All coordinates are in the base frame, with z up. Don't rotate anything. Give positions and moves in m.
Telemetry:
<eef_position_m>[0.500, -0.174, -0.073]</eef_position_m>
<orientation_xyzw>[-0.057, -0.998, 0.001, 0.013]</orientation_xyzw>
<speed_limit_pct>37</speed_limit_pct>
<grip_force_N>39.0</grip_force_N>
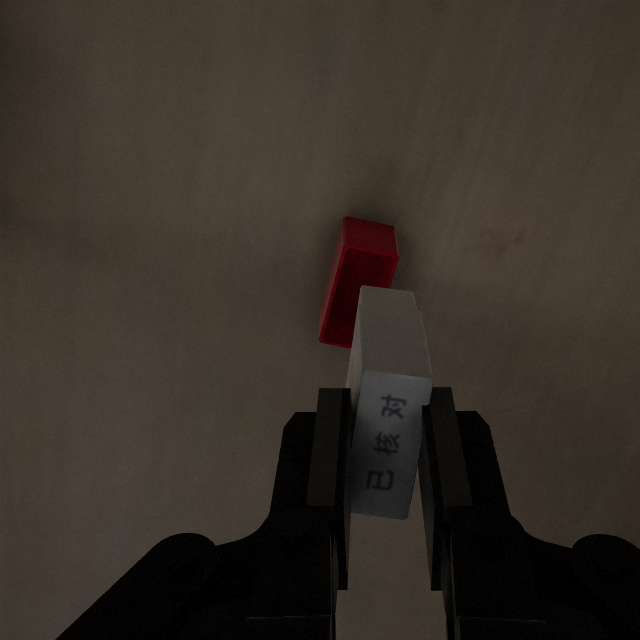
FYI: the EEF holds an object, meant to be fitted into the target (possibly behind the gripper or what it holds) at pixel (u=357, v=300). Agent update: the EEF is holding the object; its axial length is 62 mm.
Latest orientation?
[-0.057, -0.998, 0.001, 0.013]
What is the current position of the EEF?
[0.500, -0.174, -0.073]
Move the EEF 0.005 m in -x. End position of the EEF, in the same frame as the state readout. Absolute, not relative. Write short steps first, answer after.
Now at [0.500, -0.174, -0.073]
Move by [-0.005, 0.000, 0.000]
x: 0.500 - 0.005 = 0.495
y: -0.174 + 0.000 = -0.174
z: -0.073 + 0.000 = -0.073
Answer: [0.495, -0.174, -0.073]
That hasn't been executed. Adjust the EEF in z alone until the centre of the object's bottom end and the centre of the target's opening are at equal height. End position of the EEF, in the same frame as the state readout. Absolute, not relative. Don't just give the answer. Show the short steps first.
Now at [0.500, -0.174, -0.073]
Move by [0.000, 0.000, -0.028]
x: 0.500 + 0.000 = 0.500
y: -0.174 + 0.000 = -0.174
z: -0.073 - 0.028 = -0.101
Answer: [0.500, -0.174, -0.101]
